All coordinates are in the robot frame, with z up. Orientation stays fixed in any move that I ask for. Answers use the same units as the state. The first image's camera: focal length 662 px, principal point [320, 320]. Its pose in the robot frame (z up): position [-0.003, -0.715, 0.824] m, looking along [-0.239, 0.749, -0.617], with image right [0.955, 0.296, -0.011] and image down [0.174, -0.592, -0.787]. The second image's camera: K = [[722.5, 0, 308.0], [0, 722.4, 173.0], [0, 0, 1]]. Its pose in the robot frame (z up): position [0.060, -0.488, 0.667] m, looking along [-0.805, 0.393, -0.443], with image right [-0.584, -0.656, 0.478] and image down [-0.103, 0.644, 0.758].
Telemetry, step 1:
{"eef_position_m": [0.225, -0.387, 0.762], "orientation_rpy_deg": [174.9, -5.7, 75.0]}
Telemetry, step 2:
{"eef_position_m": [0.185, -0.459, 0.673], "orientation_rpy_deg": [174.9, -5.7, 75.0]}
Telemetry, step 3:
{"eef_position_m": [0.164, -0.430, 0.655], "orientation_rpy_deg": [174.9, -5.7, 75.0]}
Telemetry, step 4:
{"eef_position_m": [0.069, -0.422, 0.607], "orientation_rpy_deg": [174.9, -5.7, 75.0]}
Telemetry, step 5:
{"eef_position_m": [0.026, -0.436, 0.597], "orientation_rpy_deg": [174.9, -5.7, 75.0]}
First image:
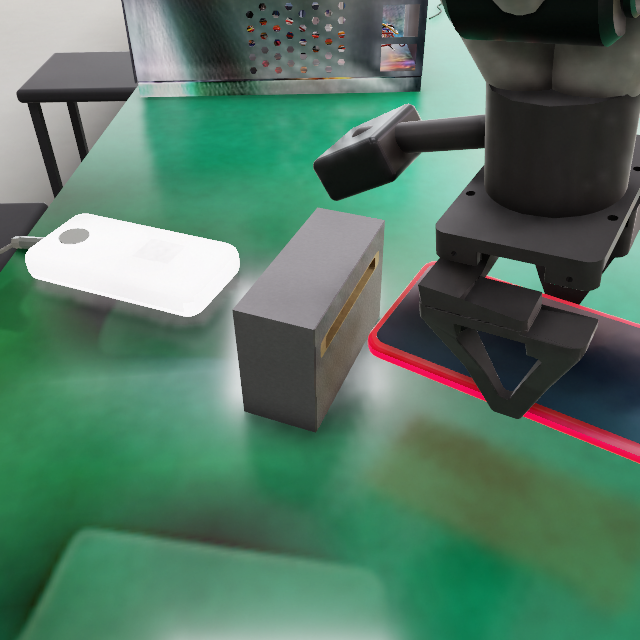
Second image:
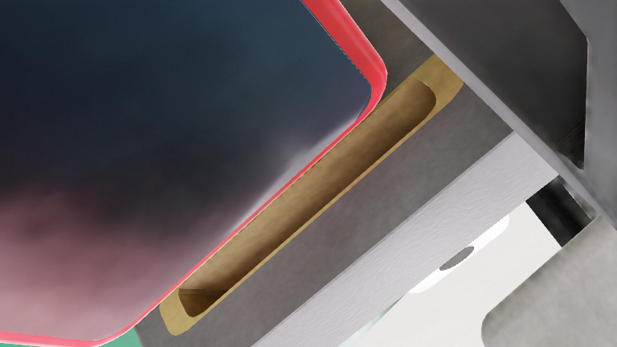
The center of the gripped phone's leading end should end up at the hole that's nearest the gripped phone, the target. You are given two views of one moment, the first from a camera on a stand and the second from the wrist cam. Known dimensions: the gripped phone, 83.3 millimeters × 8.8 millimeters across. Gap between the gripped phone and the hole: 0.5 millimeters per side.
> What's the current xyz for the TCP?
[0.026, -0.436, 0.597]
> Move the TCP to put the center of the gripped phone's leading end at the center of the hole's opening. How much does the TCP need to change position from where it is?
[-0.027, 0.002, -0.006]
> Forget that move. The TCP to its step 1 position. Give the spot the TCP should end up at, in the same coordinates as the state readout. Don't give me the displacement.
[0.225, -0.387, 0.762]
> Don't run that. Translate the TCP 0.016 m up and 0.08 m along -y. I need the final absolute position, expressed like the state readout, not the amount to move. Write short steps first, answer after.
Now at [0.026, -0.436, 0.597]
Move by [0.000, -0.080, 0.016]
x: 0.026 + 0.000 = 0.026
y: -0.436 - 0.080 = -0.516
z: 0.597 + 0.016 = 0.613
Answer: [0.026, -0.516, 0.613]
